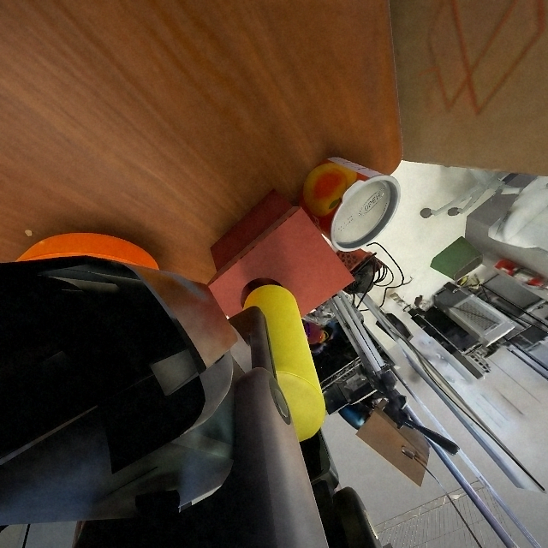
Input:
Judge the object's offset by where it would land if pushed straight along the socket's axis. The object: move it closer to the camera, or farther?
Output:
Farther

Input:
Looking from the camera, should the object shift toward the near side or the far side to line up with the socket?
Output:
Far side

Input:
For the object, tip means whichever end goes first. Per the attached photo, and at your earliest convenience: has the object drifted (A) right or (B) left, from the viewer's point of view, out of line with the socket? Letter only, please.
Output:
A

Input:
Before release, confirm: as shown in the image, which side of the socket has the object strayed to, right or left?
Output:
Right
